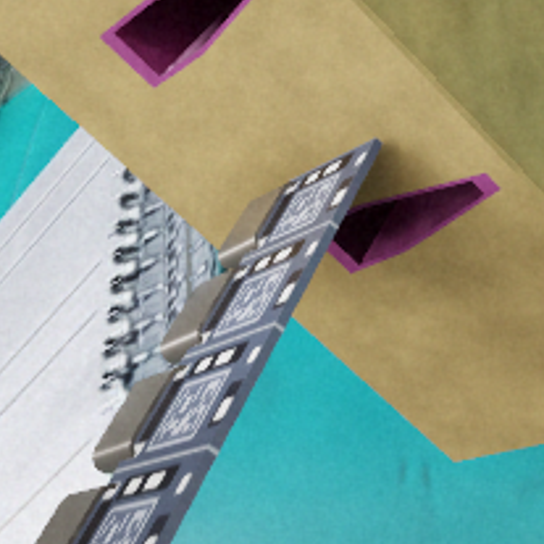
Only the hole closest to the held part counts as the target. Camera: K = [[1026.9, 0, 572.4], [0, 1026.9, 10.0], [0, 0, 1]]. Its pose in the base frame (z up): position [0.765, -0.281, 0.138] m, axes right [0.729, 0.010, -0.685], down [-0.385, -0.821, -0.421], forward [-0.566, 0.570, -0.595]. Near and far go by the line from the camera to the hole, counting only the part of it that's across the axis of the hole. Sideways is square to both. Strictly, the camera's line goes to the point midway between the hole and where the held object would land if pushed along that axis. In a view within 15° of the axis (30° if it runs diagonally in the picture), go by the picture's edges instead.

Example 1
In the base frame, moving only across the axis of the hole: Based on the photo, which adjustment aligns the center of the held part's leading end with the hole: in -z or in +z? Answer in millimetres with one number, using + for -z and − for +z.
8.9
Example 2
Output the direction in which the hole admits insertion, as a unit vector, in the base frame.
[0.00, 0.91, -0.41]
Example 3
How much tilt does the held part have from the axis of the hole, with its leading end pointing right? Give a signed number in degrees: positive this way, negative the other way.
-4
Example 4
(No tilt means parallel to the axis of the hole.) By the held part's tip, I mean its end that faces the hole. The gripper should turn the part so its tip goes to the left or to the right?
So the tip goes to the right.
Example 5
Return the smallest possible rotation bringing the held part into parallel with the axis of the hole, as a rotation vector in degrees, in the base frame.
[-4, 0, 0]
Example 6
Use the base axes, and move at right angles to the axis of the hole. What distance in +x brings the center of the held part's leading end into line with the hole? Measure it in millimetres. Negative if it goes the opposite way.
2.9
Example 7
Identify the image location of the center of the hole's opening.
[404, 218]
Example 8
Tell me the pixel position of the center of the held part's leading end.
[321, 168]
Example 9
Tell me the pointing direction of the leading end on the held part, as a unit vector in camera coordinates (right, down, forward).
[0.24, -0.62, 0.75]
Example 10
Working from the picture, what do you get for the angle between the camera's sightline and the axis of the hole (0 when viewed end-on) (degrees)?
54 degrees
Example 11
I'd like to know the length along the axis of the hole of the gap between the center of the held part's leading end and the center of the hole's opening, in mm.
0.6 mm
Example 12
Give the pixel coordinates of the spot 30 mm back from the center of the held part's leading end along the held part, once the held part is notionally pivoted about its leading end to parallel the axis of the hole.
[146, 421]
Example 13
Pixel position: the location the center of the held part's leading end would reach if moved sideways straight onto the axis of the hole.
[402, 223]
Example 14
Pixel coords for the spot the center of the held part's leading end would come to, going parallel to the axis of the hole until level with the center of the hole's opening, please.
[324, 164]
